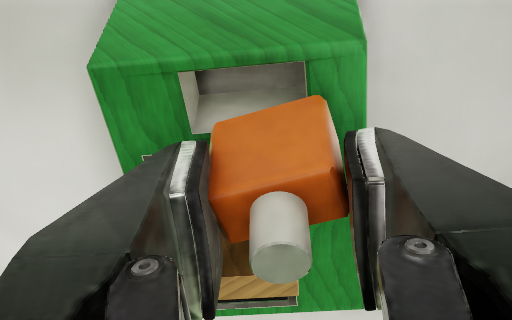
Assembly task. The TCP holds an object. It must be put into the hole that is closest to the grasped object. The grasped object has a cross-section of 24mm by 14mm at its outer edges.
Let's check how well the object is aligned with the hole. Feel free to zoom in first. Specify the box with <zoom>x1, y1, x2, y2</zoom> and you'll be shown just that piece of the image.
<zoom>100, 20, 390, 310</zoom>
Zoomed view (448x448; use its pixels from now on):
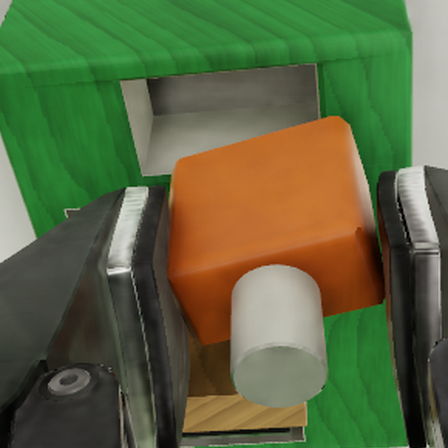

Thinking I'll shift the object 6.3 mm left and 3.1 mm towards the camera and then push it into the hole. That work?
Not yet. Turn the object 11.9 degrees clockwise, as seen from its rear end. Then make that move, and slide it straight in.

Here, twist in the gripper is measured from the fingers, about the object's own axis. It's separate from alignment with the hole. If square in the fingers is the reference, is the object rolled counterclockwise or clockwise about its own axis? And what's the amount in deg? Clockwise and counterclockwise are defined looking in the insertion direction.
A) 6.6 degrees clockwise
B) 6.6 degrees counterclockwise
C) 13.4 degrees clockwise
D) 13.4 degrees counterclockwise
D

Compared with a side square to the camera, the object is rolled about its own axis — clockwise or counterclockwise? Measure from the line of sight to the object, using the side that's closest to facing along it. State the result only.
Counterclockwise

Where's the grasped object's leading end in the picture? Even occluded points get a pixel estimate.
(269, 170)

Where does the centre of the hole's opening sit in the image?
(224, 125)

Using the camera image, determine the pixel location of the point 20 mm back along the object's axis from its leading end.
(274, 272)

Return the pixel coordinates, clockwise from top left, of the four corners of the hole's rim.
(116, 82), (318, 64), (325, 166), (140, 181)

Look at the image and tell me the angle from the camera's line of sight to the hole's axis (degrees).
34.5

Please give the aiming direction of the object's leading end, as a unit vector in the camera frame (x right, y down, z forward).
[0.00, -0.63, 0.78]

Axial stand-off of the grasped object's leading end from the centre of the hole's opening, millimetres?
5.7 mm

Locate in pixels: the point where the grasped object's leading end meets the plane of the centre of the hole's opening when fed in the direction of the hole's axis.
(269, 145)

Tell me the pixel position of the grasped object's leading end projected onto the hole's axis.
(223, 150)

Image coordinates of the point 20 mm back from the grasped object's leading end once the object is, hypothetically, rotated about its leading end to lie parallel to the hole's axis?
(270, 275)

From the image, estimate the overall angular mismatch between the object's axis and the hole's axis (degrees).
1.9
